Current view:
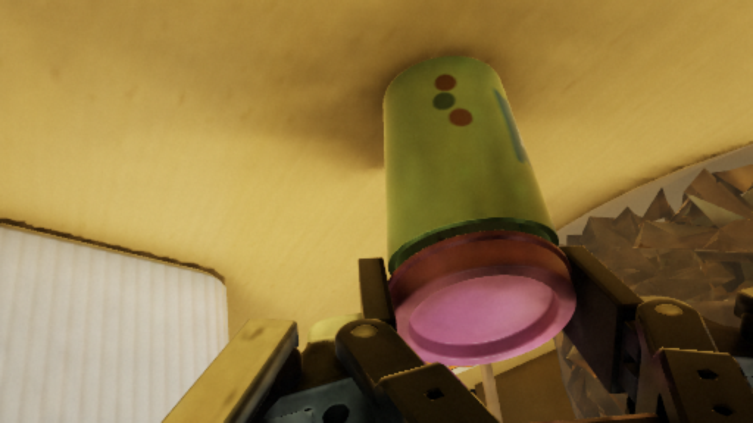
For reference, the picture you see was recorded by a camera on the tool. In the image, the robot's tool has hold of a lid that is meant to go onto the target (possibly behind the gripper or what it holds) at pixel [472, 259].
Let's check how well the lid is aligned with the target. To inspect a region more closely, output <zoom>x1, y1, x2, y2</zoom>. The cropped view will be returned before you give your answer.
<zoom>270, 103, 590, 423</zoom>
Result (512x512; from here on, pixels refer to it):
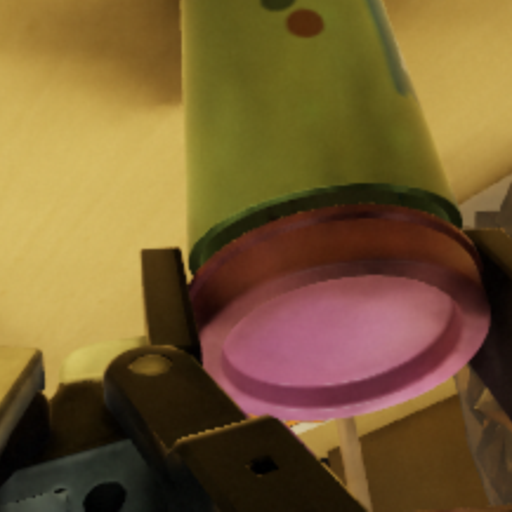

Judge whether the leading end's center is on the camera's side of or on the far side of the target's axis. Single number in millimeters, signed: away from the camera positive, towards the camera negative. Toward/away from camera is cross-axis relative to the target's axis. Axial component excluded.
3

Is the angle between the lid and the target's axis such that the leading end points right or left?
Left

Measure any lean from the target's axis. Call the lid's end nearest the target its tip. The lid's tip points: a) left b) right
a

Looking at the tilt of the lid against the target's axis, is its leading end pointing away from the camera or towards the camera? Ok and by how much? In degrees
12° away

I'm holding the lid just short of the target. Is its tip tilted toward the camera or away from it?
Away from the camera.
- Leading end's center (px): (329, 300)
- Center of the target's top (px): (324, 250)
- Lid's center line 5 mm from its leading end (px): (335, 326)
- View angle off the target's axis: 66°
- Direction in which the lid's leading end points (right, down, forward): [-0.09, -0.74, 0.67]
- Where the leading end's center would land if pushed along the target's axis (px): (321, 258)
